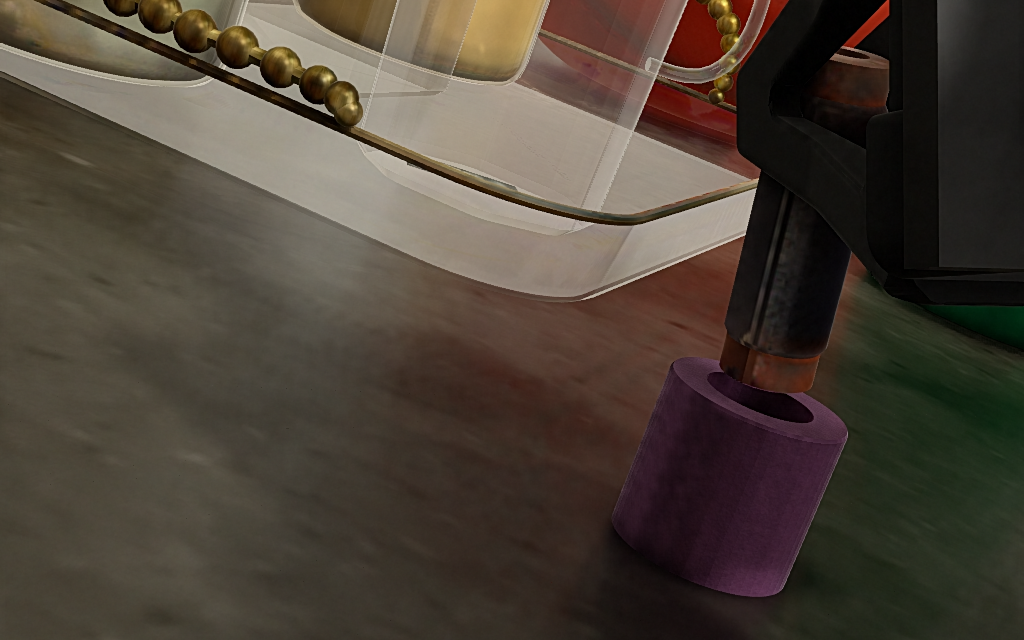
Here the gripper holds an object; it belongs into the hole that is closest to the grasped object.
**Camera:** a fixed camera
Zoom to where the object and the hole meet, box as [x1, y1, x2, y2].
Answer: [494, 0, 1024, 530]
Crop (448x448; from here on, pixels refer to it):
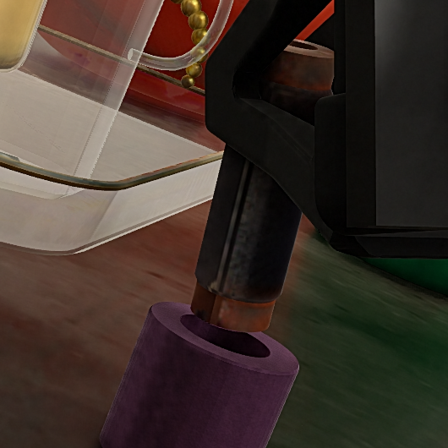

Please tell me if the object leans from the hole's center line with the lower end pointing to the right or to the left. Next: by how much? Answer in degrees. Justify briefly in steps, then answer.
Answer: Lower end at (229,318)
50 mm back along its center line: (288,82)
If it were straight, that would be at (322,90)
The difference has a component of 34.6 px to the left
At about 5.16 px/mm, that's 34.6 / 5.16 = 6.7 mm
Its tail end leans asin(6.7 / 50) = 8° that way, so its lower end points to the right
So: 8 degrees right

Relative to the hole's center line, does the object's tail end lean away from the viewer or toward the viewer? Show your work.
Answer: If it were straight, the object would be seen about 76° from end-on
It's seen about 71° from end-on
Its tail end leans 76 - 71 = 5° toward the viewer, so its lower end points away from the viewer
So: toward
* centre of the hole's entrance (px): (224,335)
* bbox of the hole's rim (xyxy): [179, 314, 270, 357]
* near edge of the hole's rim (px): (220,347)
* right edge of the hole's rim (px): (270,354)
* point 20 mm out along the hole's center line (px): (261,247)
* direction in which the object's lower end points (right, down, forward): [-0.18, 0.93, 0.32]
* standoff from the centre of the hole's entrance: 3.7 mm
